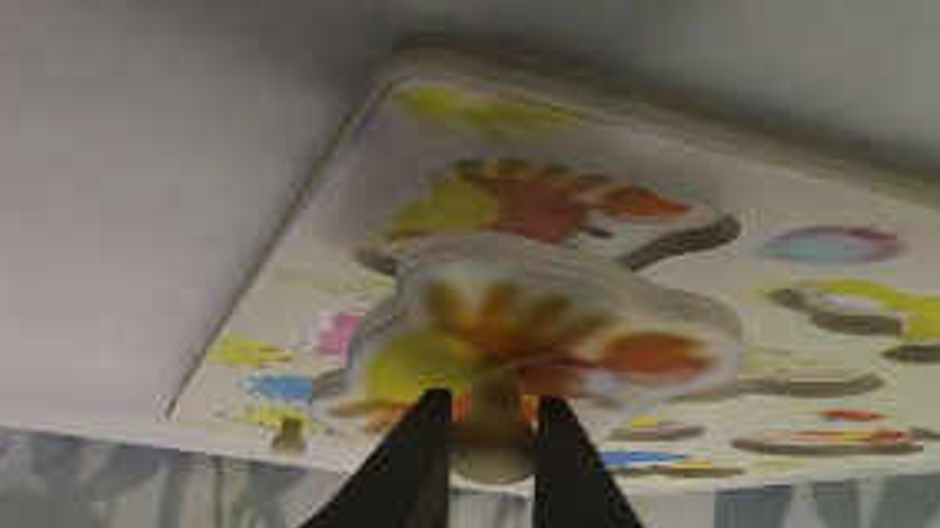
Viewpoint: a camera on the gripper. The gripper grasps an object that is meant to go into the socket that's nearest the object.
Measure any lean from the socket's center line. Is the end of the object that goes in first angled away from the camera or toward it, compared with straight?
away
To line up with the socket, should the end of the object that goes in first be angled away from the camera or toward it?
toward
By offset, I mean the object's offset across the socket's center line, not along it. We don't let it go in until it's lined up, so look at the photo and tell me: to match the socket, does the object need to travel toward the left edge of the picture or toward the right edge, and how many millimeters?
Toward the right edge, 2.1 mm
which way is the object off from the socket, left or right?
left
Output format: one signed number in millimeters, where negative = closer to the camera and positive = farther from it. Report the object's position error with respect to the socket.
-9.9
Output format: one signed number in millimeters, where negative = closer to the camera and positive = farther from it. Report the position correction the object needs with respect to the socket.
9.9
